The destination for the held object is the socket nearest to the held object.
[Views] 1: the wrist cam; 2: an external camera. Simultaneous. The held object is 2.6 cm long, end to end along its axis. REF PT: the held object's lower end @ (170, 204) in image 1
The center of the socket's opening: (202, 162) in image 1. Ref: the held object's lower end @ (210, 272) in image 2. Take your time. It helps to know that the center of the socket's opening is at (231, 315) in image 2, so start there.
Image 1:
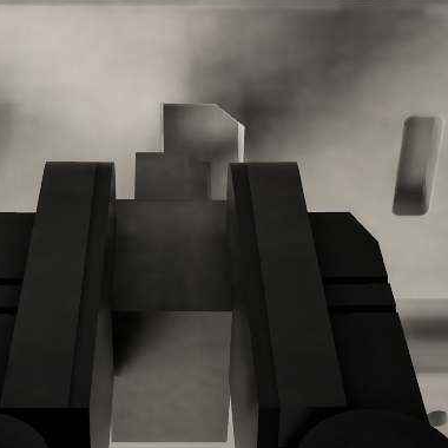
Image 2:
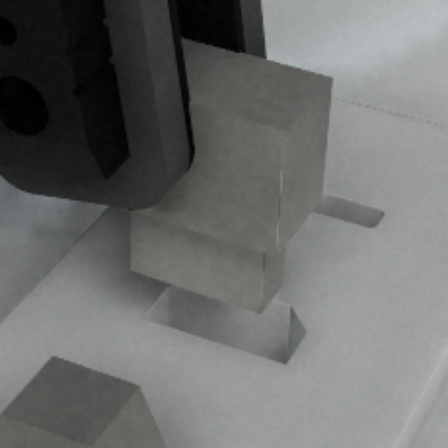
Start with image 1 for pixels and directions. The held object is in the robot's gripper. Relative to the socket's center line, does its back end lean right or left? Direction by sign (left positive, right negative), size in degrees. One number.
0
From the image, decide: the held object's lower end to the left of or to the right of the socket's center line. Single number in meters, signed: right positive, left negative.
-0.0039
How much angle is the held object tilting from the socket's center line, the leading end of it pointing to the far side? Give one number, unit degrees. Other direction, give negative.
-1
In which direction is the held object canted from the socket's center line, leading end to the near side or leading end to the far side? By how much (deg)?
Near side, 1 degree
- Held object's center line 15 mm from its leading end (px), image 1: (170, 300)
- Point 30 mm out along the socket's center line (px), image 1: (206, 349)
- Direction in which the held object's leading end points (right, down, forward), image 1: [-0.02, -0.62, 0.79]
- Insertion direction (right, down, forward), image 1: [-0.01, -0.61, 0.79]
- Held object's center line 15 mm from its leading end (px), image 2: (215, 163)
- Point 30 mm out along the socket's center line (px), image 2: (238, 100)
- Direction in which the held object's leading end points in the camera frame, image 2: [-0.06, 0.83, 0.55]
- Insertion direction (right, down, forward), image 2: [-0.04, 0.83, 0.56]
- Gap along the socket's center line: 0.0088 m
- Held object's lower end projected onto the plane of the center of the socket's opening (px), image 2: (209, 331)
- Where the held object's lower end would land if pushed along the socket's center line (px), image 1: (170, 156)
